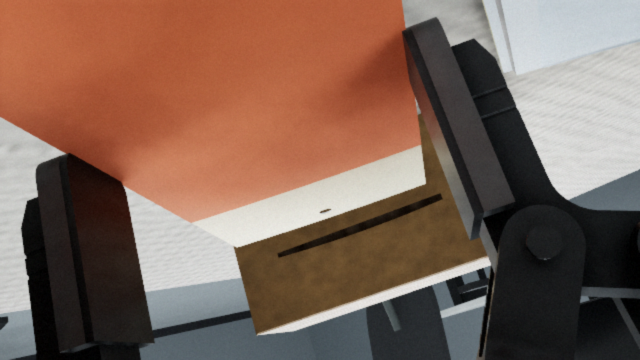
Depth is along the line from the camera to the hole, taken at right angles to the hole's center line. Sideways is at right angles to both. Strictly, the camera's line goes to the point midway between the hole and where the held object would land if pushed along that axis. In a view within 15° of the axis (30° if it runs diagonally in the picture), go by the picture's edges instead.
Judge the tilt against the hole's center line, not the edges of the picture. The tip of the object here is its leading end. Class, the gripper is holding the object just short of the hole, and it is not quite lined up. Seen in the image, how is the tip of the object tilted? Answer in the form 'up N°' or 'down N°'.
down 7.7°

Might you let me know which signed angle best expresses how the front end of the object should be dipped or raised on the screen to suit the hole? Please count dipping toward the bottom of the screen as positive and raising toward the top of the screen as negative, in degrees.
-7.7°

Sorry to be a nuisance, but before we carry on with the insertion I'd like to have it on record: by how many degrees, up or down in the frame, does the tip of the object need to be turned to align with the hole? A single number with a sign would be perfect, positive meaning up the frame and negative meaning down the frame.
+7.7°

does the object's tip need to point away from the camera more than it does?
no
